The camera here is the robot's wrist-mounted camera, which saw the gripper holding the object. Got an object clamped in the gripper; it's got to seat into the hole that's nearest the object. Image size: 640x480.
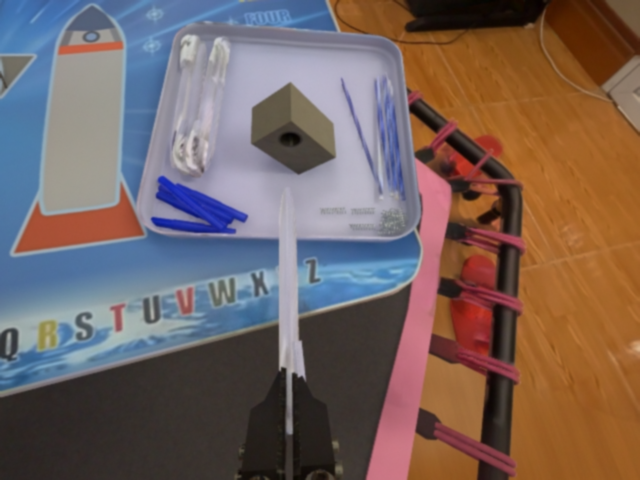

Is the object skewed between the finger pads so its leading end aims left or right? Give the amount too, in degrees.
0°
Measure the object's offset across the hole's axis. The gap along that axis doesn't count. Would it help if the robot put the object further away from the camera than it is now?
No
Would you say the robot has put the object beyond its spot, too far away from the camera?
Yes
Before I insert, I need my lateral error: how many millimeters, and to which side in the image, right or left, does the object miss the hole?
2.5 mm, left
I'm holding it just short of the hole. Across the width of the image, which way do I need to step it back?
To the right.
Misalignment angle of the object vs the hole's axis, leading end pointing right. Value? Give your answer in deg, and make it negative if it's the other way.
0
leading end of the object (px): (287, 188)
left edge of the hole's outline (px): (280, 139)
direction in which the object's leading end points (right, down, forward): [-0.04, -0.94, 0.34]
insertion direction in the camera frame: [-0.05, -0.93, 0.36]
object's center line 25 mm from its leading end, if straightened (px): (287, 226)
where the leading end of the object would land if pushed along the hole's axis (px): (286, 143)
